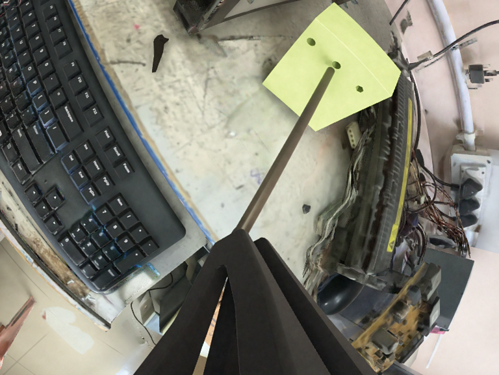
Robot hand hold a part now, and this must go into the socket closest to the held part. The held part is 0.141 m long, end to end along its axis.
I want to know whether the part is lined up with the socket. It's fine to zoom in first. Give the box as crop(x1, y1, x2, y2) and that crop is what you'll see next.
crop(280, 20, 380, 120)
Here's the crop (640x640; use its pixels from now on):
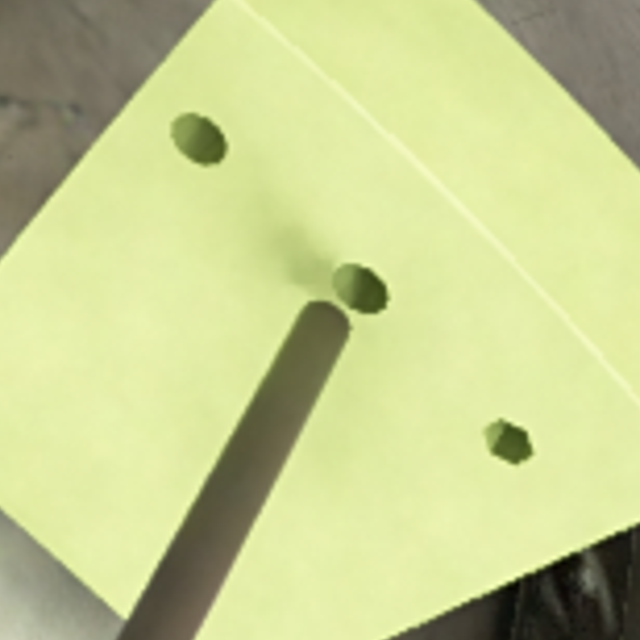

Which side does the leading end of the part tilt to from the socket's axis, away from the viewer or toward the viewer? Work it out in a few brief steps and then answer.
Leading end at (325, 323)
30 mm back along its center line: (232, 497)
If it were straight, that would be at (188, 507)
The difference has a component of 29.9 px toward the viewer
At about 7.03 px/mm, that's 29.9 / 7.03 = 4.3 mm
Its tail end leans asin(4.3 / 30) = 8° that way, so its leading end points away from the viewer
=> Away

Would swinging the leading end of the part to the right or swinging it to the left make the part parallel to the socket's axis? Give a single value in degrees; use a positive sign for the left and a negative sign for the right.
-5

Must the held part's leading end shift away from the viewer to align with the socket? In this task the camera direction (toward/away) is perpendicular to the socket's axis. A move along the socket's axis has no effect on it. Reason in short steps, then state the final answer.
Leading end at (325, 323), socket at (360, 289)
Gap along the axis ≈ 5.4 mm
Pushed straight in, it lands at (345, 295)
Its miss has a component of 14.0 px away from the viewer
Scale that way ≈ 7.07 px/mm
Offset = 14.0 / 7.07 = 2.0 mm
=> No
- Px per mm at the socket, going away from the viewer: 7.1
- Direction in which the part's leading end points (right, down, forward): [0.48, -0.80, 0.35]
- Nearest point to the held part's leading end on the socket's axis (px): (339, 317)
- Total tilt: 9°
